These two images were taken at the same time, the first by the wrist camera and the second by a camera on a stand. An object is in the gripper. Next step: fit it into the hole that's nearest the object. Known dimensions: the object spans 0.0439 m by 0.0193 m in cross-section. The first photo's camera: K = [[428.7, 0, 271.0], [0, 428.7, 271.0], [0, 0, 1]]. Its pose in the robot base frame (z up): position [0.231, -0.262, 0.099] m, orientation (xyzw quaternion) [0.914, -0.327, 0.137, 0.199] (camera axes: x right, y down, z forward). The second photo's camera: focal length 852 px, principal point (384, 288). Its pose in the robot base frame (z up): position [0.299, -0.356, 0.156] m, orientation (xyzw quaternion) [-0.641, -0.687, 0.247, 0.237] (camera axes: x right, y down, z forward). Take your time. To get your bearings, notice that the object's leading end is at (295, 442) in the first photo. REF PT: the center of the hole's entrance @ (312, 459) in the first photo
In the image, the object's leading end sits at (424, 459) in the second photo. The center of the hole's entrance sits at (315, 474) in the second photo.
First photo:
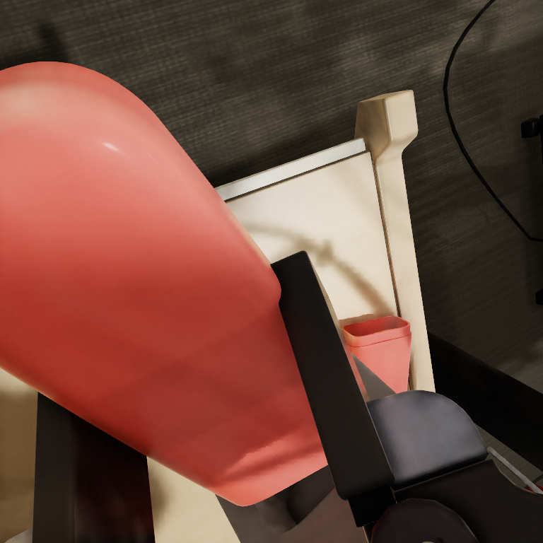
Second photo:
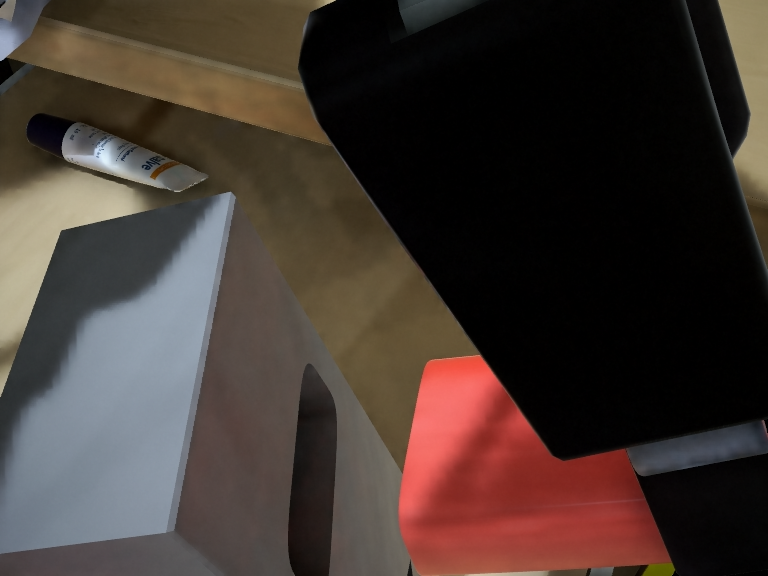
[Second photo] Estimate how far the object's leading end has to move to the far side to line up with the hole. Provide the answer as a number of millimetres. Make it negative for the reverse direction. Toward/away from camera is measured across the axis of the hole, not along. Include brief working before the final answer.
The second photo: leading end at (424, 459), hole at (315, 474)
The first photo: leading end at (295, 442), hole at (312, 459)
Let g be the gap along the axis, d the offset away from the second photo's camera, and s the offset downward in the second photo
s ≈ 0.0 mm
In the second photo it looks 21.0 mm out along the axis: 0.94 g + 0.34 d = 21.0
In the first photo it looks 6.1 mm out along the axis: 0.43 g + 0.88 d + 0.19 s = 6.1
Solving: g = 24.1 mm, d = -4.8 mm
Answer: 4.8

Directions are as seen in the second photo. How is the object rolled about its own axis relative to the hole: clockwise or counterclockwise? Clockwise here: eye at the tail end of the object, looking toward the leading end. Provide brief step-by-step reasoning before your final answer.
Across its leading end, its midline runs from (408, 555) to (436, 382)
Matched to the hole, that would run from (417, 571) to (429, 365)
So it's rolled about 14° clockwise
Answer: clockwise

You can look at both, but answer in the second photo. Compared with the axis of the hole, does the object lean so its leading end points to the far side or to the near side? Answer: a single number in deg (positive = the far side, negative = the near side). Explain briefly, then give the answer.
If it were straight, the object would be seen about 77° from end-on
It's seen about 75° from end-on
Its tail end leans 77 - 75 = 2° to the near side, so its leading end points to the far side
Answer: 2

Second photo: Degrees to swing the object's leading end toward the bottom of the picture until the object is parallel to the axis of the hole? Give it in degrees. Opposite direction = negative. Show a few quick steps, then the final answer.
Leading end at (424, 459)
20 mm back along its center line: (527, 451)
If it were straight, that would be at (527, 445)
The difference has a component of 6.2 px toward the bottom of the picture
At about 5.49 px/mm, that's 6.2 / 5.49 = 1.1 mm
Its tail end leans asin(1.1 / 20) = 3° that way, so its leading end points toward the top of the picture
Answer: 3
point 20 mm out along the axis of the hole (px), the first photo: (286, 441)
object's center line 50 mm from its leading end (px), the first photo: (206, 361)
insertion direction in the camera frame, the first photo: [0.44, 0.56, 0.71]
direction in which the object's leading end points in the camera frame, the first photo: [0.38, 0.60, 0.70]
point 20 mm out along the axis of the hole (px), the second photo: (409, 461)
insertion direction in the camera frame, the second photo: [-0.96, 0.18, 0.23]
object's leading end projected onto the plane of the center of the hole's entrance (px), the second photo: (307, 476)
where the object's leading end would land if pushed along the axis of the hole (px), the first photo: (325, 463)

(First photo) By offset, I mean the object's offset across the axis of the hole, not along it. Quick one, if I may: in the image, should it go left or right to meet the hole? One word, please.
left

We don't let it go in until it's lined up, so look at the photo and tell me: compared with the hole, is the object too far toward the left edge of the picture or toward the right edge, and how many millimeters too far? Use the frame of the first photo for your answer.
Toward the right edge, 4.3 mm

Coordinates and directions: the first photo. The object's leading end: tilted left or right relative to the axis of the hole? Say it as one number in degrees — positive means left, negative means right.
4

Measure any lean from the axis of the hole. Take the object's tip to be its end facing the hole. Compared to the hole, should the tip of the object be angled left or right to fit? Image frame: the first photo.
Right.

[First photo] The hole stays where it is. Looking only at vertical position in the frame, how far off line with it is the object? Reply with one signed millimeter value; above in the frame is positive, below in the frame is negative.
-1.9 mm

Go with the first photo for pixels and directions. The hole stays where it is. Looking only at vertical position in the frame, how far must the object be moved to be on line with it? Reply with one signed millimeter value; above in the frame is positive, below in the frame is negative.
+1.9 mm
